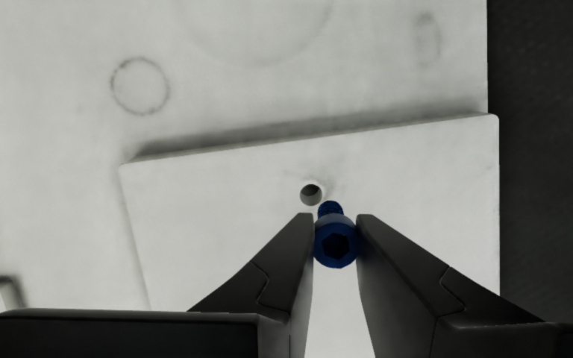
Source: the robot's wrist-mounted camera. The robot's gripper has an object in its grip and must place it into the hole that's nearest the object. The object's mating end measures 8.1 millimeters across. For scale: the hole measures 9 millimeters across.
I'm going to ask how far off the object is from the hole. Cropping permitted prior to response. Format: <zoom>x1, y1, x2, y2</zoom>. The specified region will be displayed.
<zoom>280, 140, 410, 270</zoom>
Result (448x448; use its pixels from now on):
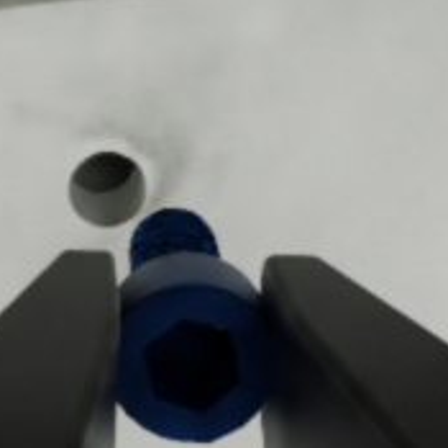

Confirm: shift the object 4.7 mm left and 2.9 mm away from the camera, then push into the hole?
No. Tilt the object's rear end 3° right and 2° away from the camera, pivoting on its leading end. Then make that move, and guide it straight in.

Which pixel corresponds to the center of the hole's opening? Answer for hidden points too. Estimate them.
[107, 189]

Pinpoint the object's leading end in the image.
[172, 248]

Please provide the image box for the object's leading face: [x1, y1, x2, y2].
[128, 206, 216, 289]

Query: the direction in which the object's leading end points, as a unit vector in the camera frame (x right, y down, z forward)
[0.05, -0.23, 0.97]

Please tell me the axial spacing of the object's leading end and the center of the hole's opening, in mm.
33.2

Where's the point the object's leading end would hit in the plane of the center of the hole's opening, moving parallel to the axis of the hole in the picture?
[139, 155]
